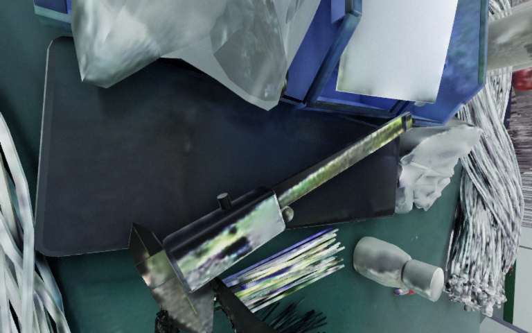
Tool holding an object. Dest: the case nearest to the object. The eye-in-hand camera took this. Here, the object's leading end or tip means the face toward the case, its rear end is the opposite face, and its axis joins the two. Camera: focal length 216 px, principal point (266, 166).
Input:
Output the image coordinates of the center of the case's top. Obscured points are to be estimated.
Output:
(303, 166)

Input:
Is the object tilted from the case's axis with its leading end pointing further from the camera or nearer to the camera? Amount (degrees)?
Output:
Further, 1°

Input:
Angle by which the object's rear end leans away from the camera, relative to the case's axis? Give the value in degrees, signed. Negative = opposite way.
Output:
-1

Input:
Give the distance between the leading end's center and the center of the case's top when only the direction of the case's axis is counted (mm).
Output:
21 mm

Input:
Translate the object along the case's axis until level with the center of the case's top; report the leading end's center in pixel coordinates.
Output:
(302, 171)

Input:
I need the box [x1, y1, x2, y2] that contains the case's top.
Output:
[32, 28, 401, 260]

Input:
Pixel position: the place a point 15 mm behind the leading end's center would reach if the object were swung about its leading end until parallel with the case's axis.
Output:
(339, 175)

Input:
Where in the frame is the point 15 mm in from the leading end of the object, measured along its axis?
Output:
(338, 177)

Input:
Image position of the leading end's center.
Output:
(322, 173)

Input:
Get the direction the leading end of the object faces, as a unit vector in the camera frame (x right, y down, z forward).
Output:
[-0.52, -0.13, 0.85]

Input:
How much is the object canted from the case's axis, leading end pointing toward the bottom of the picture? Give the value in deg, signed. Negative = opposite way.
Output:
-5

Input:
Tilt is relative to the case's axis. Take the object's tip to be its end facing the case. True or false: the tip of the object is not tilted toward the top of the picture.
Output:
False
